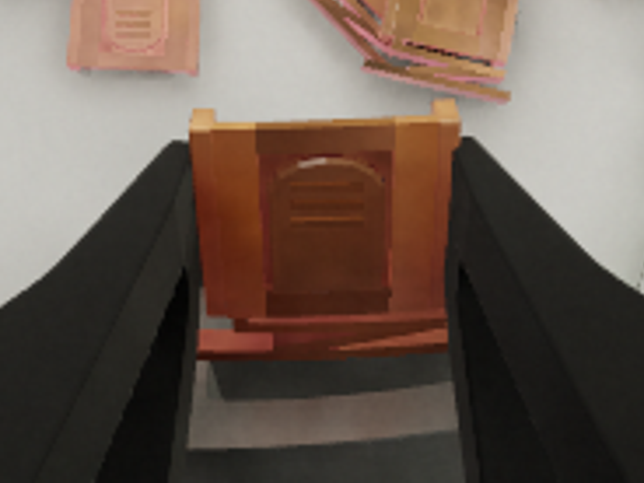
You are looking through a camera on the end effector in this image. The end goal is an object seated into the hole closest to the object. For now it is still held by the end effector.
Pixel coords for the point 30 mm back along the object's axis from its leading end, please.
(325, 162)
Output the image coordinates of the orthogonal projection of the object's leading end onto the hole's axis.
(341, 348)
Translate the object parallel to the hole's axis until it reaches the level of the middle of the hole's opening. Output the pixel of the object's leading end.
(331, 369)
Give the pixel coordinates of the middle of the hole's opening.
(345, 369)
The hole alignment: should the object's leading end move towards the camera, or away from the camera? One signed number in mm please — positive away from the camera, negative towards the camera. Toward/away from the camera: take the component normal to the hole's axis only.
-0.3
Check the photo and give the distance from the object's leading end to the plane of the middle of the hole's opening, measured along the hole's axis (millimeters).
5.2 mm
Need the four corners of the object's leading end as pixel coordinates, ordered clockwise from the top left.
(198, 339), (455, 329), (459, 351), (195, 361)
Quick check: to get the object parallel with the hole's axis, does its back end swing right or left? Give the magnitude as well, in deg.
Left, 6°
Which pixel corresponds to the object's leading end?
(327, 348)
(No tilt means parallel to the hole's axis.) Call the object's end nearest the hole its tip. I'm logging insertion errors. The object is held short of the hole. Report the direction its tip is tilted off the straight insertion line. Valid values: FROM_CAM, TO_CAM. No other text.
TO_CAM
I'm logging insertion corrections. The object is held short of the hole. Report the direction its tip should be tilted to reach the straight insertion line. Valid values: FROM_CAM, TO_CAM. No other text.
FROM_CAM
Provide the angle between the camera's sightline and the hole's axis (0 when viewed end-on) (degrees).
33°
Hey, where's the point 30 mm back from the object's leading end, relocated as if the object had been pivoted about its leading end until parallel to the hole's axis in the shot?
(299, 193)
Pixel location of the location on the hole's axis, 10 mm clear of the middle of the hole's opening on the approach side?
(338, 327)
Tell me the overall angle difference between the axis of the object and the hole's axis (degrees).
11°
